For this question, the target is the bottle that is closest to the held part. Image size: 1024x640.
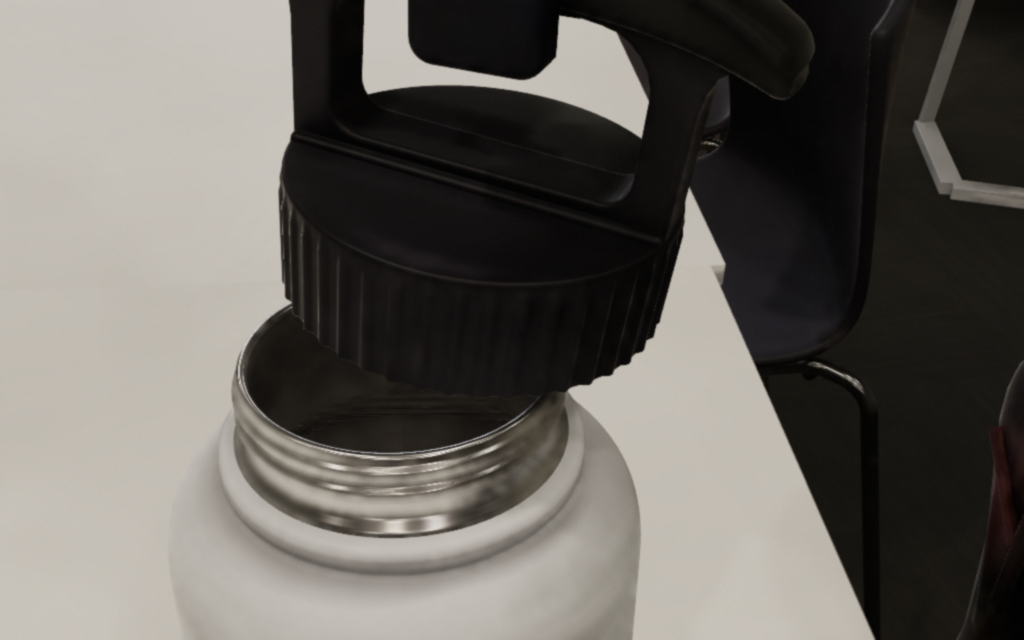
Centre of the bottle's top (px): (399, 355)

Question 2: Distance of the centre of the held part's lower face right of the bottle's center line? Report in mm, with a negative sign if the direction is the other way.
14

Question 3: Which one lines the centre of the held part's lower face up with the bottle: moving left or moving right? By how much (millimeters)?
Left, 14 mm
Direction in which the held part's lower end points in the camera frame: [-0.11, 0.81, 0.57]

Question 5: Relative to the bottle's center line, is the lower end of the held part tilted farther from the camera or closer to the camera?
Farther

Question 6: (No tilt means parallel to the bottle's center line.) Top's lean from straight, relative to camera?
3° toward the camera.
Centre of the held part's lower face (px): (473, 280)
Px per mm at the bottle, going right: 5.7

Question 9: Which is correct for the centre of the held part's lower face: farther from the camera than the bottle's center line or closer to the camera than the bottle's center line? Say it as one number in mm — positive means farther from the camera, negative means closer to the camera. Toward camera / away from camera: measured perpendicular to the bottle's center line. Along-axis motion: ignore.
9

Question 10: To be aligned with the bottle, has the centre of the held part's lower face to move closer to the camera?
Yes

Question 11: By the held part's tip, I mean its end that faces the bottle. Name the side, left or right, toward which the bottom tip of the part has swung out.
left
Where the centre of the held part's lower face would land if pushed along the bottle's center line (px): (474, 326)
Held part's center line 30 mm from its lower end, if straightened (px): (472, 126)
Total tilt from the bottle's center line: 7°
